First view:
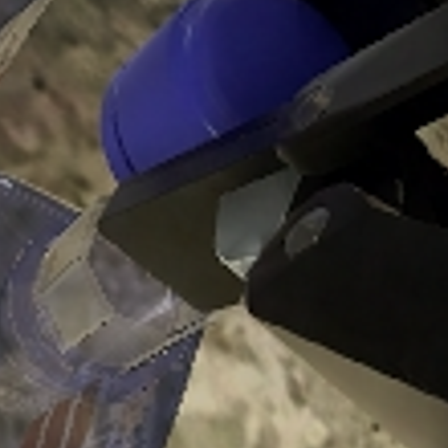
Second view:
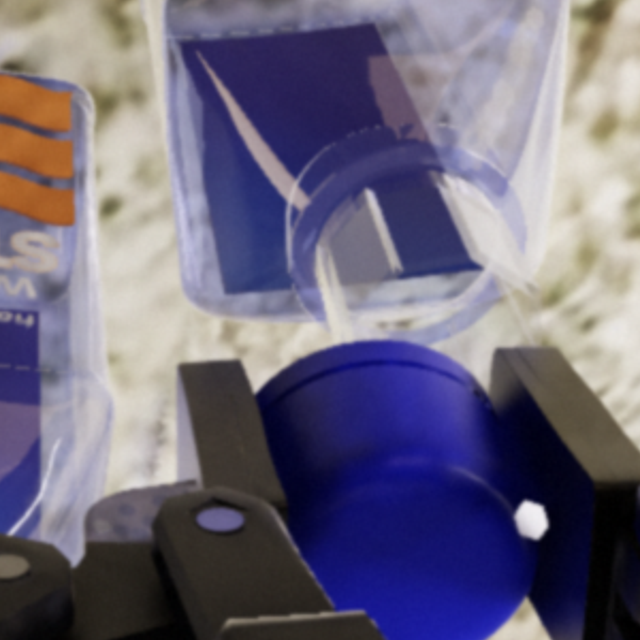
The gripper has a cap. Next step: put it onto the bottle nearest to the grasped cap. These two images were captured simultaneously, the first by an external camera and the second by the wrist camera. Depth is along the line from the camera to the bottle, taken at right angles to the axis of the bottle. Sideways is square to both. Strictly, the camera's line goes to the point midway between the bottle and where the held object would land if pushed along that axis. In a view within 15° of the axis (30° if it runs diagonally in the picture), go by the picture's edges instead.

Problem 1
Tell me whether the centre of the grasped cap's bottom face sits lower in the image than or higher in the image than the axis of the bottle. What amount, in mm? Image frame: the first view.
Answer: 9.3 mm higher

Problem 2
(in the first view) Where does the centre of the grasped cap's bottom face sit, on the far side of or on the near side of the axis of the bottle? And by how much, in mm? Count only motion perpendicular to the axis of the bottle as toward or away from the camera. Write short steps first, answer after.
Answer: The first view: leading end at (201, 142), bottle at (161, 258)
The second view: leading end at (362, 452), bottle at (442, 341)
Let g be the gap along the axis, d the offset away from the first view's camera, and s the offset downward in the first view
s ≈ -9.3 mm
In the first view it looks 14.8 mm out along the axis: 0.52 g + 0.85 d + 0.05 s = 14.8
In the second view it looks 8.9 mm out along the axis: 0.61 g - 0.54 d - 0.58 s = 8.9
Solving: g = 14.0 mm, d = 9.4 mm
Final answer: 9.4 mm to the far side

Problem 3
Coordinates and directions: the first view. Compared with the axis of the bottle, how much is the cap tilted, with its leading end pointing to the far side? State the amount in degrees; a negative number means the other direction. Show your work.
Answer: Leading end at (201, 142)
20 mm back along its center line: (275, 81)
If it were straight, that would be at (270, 80)
The difference has a component of 2.0 px to the far side
At about 5.5 px/mm, that's 2.0 / 5.5 = 0.4 mm
Its tail end leans asin(0.4 / 20) = 1° that way, so its leading end points to the near side
Final answer: -1

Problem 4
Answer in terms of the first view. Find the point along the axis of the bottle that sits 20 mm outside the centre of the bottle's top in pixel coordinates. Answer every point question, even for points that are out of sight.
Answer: (223, 210)

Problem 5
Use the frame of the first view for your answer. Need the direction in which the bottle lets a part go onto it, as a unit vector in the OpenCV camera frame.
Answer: [-0.58, 0.40, 0.71]

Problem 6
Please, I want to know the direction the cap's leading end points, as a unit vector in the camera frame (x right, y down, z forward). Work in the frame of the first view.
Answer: [-0.61, 0.39, 0.69]

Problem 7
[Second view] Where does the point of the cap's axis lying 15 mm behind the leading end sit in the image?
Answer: (386, 536)

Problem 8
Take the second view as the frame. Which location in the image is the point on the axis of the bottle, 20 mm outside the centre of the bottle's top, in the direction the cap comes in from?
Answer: (481, 442)

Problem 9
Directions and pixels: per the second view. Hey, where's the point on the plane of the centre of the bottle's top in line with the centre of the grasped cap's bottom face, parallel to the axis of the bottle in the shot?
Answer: (342, 381)

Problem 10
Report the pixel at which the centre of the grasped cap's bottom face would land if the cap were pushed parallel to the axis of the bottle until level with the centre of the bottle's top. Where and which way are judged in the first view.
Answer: (161, 179)
